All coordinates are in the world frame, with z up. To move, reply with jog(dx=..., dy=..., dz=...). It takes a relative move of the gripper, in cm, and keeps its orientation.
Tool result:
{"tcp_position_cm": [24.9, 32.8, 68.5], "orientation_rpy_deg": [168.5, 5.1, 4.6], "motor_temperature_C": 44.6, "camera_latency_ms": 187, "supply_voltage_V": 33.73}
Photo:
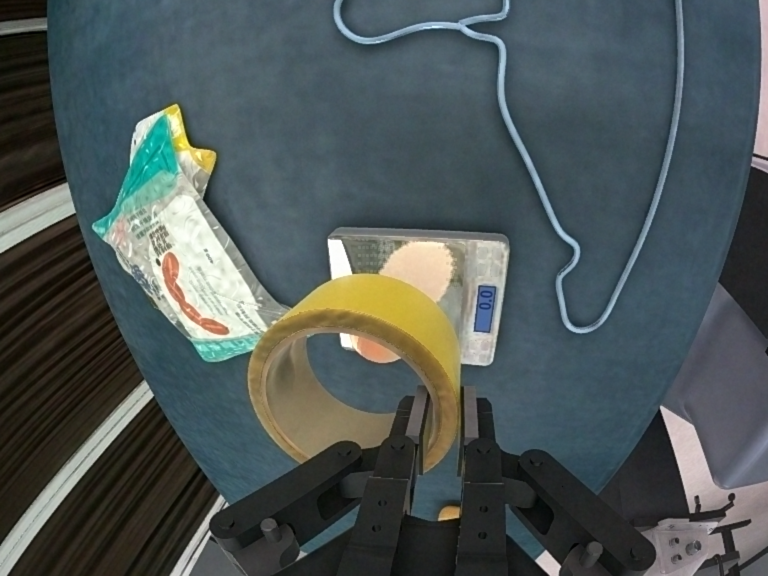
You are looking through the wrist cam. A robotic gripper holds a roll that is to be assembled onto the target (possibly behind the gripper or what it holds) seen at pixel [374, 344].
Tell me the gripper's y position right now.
32.8 cm
